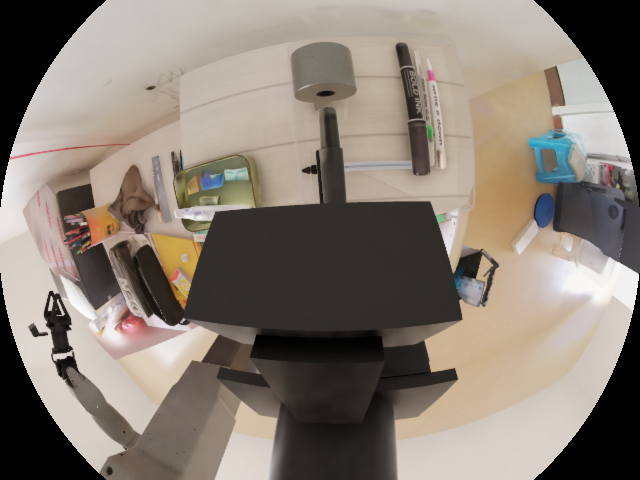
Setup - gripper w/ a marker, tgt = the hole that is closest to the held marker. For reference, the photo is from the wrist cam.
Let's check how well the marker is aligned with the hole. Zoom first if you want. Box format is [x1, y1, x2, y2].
[250, 70, 370, 190]
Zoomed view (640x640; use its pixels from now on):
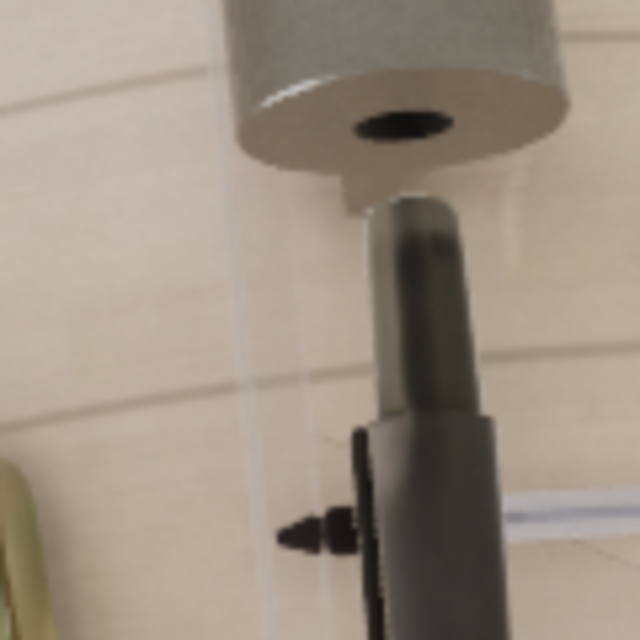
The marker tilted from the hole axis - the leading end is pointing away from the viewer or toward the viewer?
Away
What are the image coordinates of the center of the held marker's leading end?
(409, 204)
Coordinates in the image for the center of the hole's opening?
(403, 126)
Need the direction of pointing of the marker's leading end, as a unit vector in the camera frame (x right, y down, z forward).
[-0.08, -0.97, -0.21]
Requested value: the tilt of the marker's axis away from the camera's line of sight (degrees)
68
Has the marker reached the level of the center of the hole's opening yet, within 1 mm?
No
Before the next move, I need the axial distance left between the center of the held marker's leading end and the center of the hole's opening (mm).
14.3
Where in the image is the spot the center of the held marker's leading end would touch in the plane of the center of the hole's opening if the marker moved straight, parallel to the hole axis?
(398, 111)
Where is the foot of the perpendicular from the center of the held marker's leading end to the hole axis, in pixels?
(413, 216)
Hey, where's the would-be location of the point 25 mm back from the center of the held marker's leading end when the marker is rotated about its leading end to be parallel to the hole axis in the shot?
(429, 377)
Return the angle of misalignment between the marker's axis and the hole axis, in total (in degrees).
6
